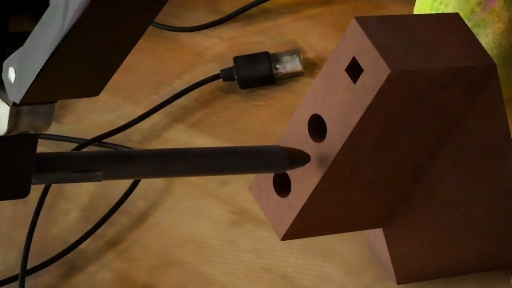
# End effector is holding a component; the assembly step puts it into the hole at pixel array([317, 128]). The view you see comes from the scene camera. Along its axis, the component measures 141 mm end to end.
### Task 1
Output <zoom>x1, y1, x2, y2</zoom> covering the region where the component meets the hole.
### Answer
<zoom>200, 100, 360, 260</zoom>
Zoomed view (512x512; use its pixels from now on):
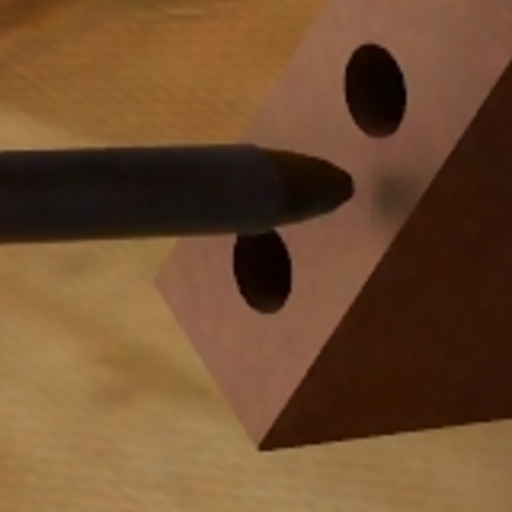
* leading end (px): (348, 185)
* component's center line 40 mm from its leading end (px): (42, 196)
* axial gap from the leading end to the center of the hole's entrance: 3 mm
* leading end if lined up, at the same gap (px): (354, 92)
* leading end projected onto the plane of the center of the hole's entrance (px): (368, 183)

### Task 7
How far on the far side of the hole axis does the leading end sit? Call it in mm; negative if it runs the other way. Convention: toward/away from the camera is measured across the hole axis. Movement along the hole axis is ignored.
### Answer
+3

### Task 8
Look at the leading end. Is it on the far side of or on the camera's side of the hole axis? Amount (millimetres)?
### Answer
far side, 3 mm

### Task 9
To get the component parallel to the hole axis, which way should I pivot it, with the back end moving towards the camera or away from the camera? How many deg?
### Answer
towards, 3°

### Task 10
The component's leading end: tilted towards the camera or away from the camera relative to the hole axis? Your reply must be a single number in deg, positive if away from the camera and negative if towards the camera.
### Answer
-3
